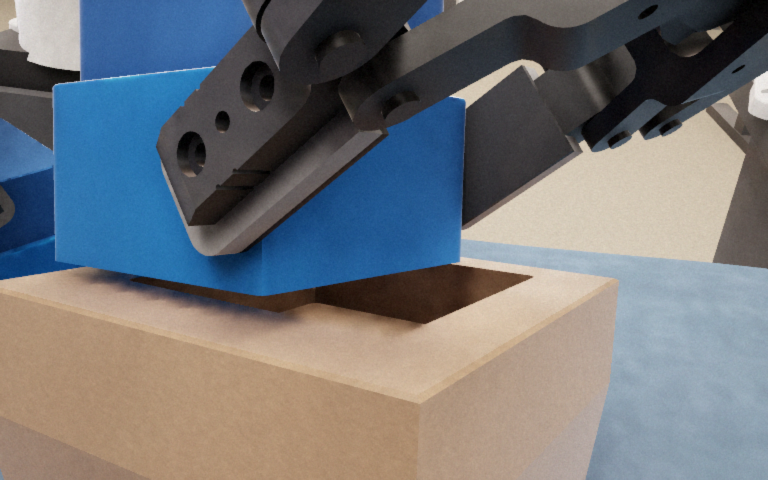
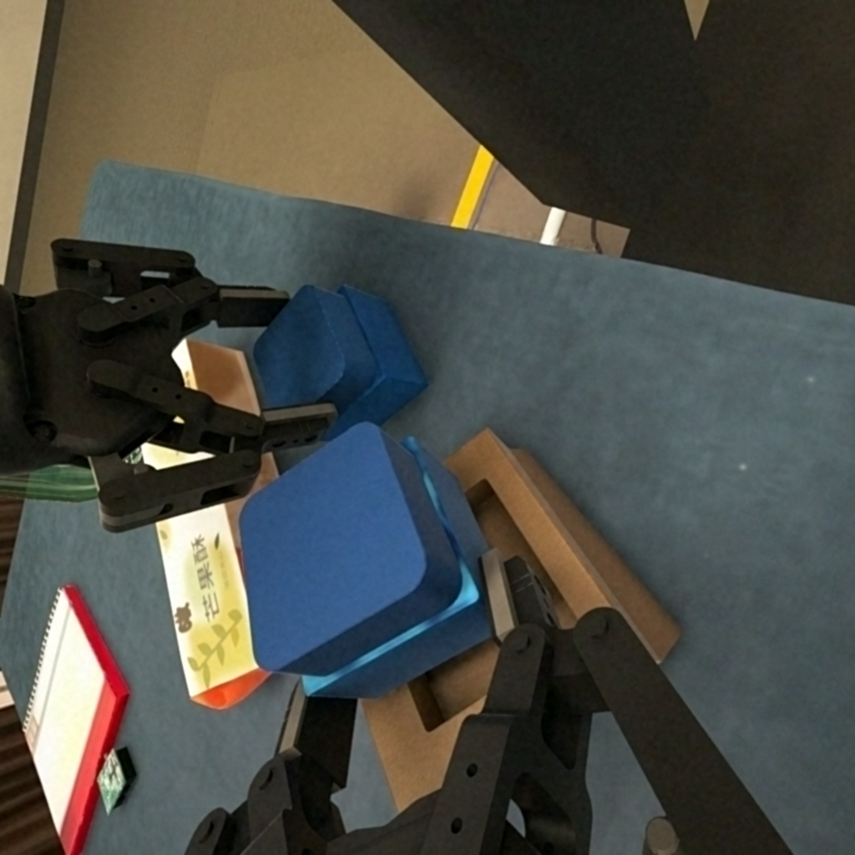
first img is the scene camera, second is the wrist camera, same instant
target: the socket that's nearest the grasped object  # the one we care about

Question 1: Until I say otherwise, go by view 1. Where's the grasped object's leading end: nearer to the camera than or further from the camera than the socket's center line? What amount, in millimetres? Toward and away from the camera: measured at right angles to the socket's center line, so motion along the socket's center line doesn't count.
0.2 mm nearer

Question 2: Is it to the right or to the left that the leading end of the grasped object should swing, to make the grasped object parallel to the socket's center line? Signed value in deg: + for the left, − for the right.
1

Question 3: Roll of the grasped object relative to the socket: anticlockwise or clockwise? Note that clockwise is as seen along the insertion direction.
clockwise

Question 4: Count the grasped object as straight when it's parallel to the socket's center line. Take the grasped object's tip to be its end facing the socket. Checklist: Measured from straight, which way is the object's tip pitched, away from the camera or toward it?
The tip is pitched 3° toward the camera.

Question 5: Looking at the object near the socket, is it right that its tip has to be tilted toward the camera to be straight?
No
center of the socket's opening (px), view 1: [344, 277]
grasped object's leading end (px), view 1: [266, 261]
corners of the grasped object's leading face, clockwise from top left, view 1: [51, 260], [268, 241], [463, 261], [261, 296]
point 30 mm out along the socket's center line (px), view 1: [348, 143]
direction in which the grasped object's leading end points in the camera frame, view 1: [-0.02, 1.00, 0.10]
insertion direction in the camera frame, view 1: [-0.04, 0.99, 0.15]
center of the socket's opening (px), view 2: [458, 595]
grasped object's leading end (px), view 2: [416, 578]
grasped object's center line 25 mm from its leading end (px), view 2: [381, 563]
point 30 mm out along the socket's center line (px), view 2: [418, 584]
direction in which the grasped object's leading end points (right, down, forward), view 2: [0.47, 0.45, 0.76]
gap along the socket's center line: 3.5 mm
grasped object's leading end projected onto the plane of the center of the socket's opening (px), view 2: [421, 580]
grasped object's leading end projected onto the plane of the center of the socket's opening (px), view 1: [265, 276]
